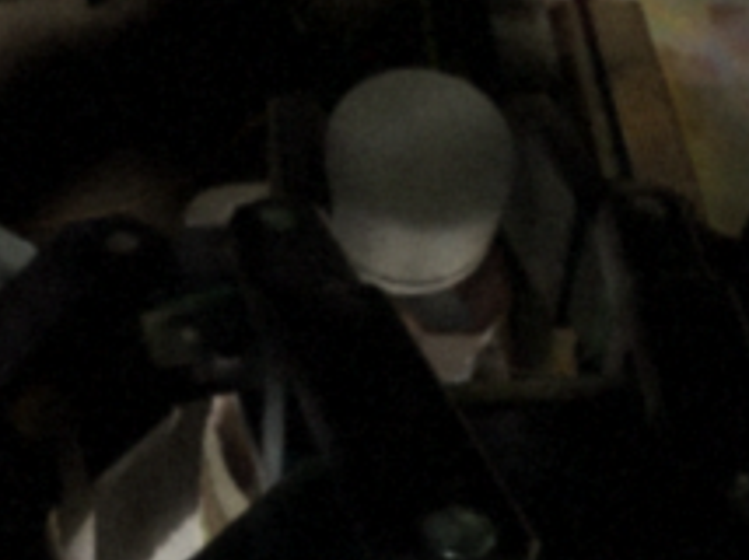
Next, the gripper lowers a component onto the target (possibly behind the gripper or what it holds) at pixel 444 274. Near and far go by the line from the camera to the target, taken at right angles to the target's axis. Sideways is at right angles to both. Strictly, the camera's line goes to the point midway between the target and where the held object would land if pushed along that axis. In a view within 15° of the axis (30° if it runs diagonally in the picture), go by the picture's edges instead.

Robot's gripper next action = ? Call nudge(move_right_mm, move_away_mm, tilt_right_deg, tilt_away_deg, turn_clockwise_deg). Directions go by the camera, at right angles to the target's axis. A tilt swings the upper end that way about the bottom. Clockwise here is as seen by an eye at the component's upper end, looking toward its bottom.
nudge(10.8, -1.2, 2, 9, 0)
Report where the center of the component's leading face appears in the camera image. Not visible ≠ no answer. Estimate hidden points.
[404, 209]
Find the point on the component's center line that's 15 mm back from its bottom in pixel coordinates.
[419, 163]
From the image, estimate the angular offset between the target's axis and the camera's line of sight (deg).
37.2
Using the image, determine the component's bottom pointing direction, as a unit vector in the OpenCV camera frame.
[-0.04, 0.54, 0.84]
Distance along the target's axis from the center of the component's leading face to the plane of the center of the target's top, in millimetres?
9.9 mm
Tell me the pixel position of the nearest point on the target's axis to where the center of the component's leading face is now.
[461, 241]
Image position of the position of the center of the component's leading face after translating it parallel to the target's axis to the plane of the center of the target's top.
[390, 243]
